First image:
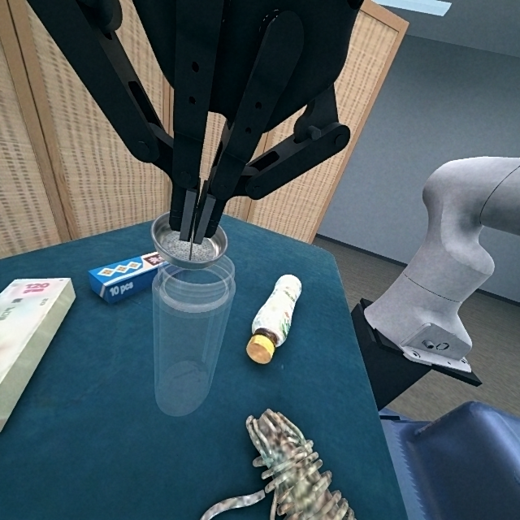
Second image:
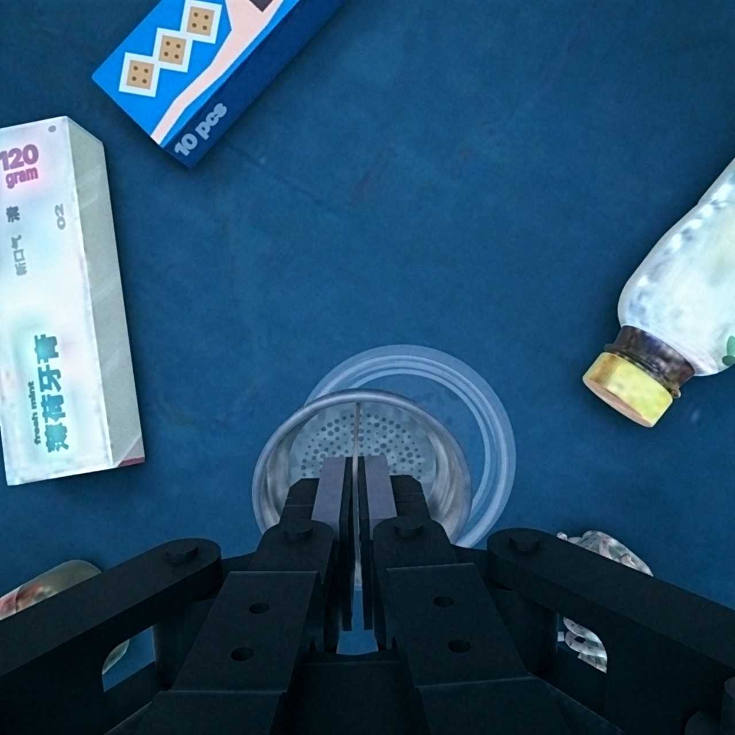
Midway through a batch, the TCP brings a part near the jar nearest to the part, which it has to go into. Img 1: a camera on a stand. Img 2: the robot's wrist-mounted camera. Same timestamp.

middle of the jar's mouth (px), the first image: [199, 262]
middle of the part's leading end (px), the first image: [189, 248]
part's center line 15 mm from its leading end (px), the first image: [193, 234]
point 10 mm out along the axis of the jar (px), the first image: [201, 252]
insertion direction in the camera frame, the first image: [-0.26, 0.85, 0.46]
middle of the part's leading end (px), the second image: [362, 468]
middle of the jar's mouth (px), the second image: [398, 463]
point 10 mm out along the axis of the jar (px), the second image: [396, 468]
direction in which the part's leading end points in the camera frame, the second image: [-0.02, -0.31, 0.95]
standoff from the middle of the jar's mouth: 1.26 cm
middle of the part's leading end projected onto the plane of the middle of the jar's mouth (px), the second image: [366, 463]
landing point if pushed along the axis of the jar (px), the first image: [188, 261]
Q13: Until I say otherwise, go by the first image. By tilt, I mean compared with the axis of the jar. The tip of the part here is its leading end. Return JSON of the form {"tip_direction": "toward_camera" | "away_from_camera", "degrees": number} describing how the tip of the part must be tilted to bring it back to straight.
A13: {"tip_direction": "toward_camera", "degrees": 19.5}
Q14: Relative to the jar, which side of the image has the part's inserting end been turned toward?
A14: Left
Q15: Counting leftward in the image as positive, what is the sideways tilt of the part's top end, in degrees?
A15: -6.8°
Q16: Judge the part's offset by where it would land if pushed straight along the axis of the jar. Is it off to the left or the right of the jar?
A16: left
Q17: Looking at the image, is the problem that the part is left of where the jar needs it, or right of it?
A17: It's left of it.
